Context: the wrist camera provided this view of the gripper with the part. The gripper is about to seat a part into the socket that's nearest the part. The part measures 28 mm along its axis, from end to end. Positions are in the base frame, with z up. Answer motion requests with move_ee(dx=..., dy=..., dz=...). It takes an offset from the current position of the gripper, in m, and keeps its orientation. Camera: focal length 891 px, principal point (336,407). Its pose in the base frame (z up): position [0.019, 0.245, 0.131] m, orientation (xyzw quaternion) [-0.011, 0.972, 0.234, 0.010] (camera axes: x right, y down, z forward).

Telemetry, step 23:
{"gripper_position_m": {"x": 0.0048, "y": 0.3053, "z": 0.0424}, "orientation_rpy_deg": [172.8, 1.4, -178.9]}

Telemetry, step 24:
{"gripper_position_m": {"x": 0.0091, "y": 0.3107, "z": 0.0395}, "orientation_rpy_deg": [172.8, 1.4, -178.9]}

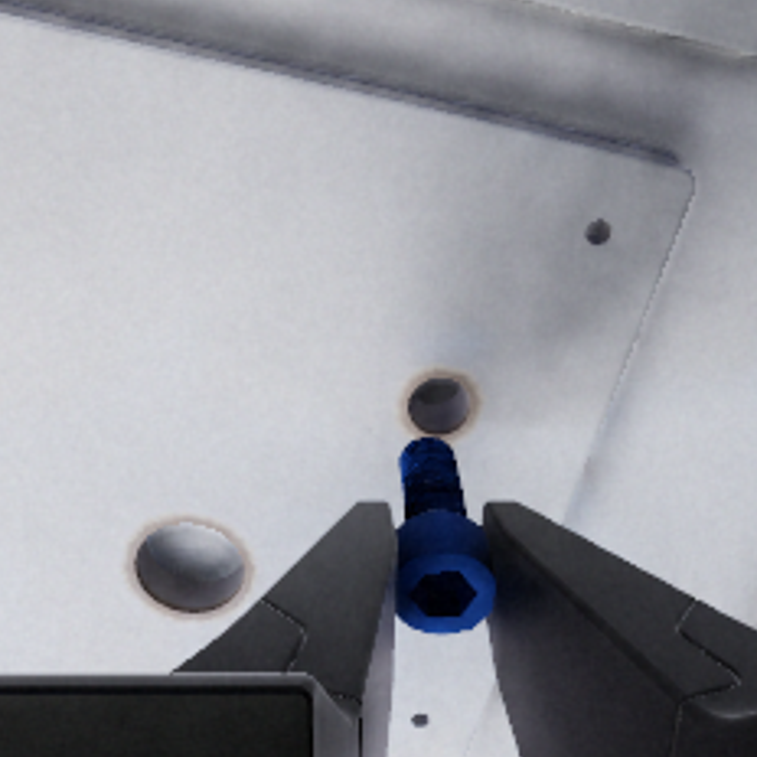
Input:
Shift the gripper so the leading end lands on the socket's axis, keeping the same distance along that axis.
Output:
move_ee(dx=-0.0020, dy=-0.0044, dz=0.0000)
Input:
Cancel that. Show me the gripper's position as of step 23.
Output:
{"x": 0.0048, "y": 0.3053, "z": 0.0424}
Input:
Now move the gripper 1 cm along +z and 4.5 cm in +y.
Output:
move_ee(dx=0.0000, dy=0.0450, dz=0.0100)
